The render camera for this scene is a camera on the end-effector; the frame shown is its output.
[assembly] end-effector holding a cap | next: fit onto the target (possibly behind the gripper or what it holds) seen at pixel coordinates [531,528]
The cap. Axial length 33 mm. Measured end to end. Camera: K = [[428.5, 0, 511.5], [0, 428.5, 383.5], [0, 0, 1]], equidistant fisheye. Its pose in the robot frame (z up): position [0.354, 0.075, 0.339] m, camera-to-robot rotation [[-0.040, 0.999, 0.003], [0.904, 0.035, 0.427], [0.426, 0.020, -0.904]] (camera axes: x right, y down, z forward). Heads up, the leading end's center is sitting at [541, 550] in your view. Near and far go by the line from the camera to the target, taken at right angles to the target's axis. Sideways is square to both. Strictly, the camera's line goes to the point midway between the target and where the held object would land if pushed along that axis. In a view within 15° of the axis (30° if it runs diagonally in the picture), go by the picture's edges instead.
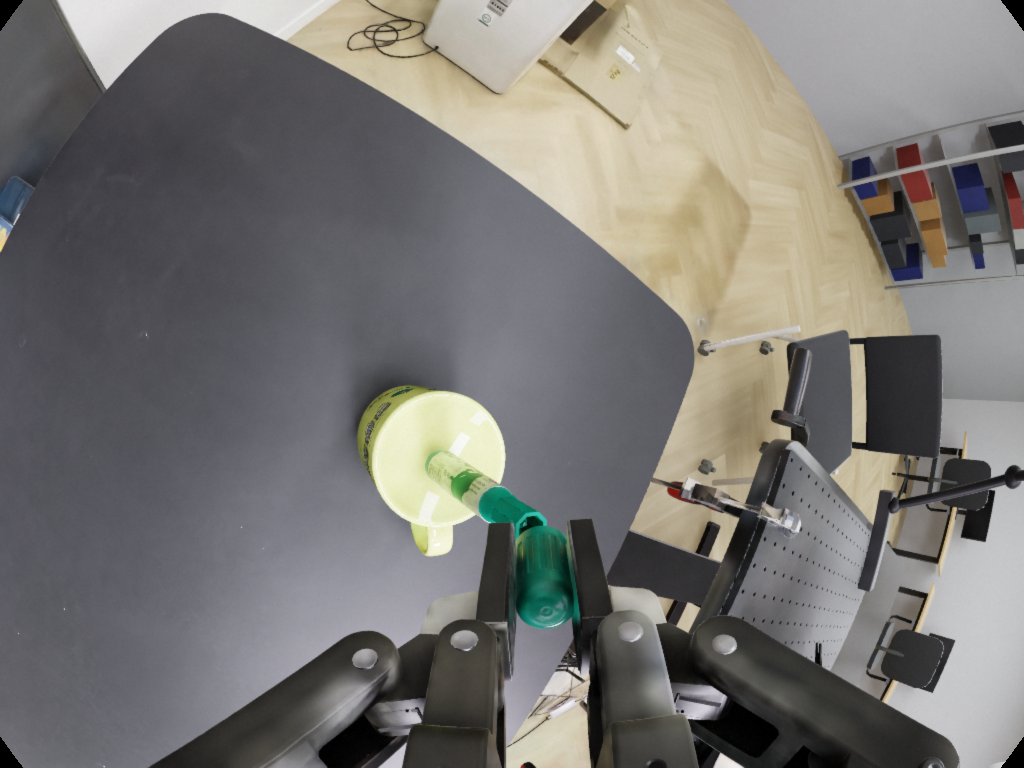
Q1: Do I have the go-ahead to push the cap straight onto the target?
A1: Not yet. Swing the cap's back end 19.5° up in the image and 19.0° away from the camera, pivoting on its leading end. Shift the cap 3.9 mm up in the image and 4.6 mm away from the camera. Then slide it straight on.
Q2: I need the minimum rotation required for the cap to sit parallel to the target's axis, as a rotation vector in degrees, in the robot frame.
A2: [-27, -5, 0]
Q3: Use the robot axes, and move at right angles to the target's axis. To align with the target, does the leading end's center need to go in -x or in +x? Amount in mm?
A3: 0.3 mm -x
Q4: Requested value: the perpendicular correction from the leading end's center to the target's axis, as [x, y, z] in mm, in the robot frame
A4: [-0.3, 6.0, 0.0]
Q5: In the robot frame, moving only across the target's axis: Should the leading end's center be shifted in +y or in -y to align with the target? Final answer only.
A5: +y
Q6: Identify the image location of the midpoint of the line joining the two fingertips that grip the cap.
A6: [543, 549]
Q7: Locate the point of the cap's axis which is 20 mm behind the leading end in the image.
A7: [544, 582]
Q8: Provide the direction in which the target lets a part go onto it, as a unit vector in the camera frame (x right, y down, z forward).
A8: [-0.43, -0.02, 0.90]
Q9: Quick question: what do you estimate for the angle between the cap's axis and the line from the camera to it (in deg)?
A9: 26.9
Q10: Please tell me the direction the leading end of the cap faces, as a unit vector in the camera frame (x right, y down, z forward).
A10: [0.03, -0.08, 1.00]
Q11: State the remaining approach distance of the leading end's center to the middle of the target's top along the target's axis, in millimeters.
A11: 18.5 mm
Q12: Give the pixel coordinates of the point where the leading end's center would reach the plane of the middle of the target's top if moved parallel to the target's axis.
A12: [515, 531]
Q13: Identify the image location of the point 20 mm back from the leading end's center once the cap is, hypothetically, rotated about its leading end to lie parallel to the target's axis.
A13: [577, 574]
